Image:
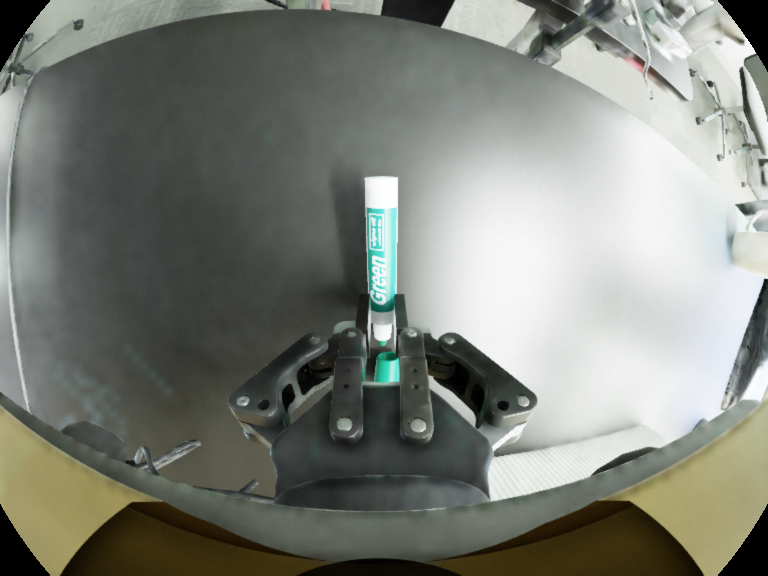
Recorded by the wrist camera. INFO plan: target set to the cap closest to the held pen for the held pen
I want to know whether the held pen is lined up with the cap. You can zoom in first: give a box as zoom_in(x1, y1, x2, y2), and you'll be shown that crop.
zoom_in(320, 270, 430, 380)
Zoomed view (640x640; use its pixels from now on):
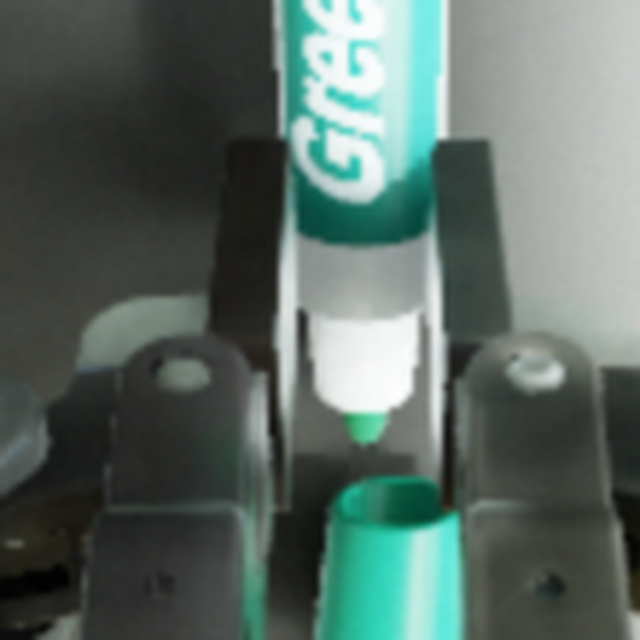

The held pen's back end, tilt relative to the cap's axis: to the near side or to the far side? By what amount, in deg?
near side, 12 deg

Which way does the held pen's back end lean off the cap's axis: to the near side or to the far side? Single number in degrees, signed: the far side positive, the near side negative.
-12

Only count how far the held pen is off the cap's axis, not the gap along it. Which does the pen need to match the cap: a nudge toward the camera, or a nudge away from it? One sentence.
It needs a nudge away from the camera.

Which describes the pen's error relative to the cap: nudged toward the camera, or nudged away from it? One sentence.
It's nudged toward the camera.

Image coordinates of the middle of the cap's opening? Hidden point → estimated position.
(397, 503)

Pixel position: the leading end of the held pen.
(364, 437)

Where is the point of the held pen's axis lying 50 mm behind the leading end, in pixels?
(360, 47)

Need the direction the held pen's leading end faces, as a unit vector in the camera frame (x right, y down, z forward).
[0.01, 0.91, 0.41]

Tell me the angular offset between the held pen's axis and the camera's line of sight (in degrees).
55 deg

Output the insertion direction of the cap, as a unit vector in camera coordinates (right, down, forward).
[0.00, 0.98, 0.21]

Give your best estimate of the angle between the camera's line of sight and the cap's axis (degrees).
65 deg

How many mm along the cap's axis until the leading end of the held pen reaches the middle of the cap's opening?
10.4 mm

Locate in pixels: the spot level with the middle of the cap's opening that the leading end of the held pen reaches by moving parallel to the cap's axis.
(364, 515)

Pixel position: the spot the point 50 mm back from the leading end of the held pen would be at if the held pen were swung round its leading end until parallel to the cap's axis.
(365, 21)

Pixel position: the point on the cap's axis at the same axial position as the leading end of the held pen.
(398, 425)
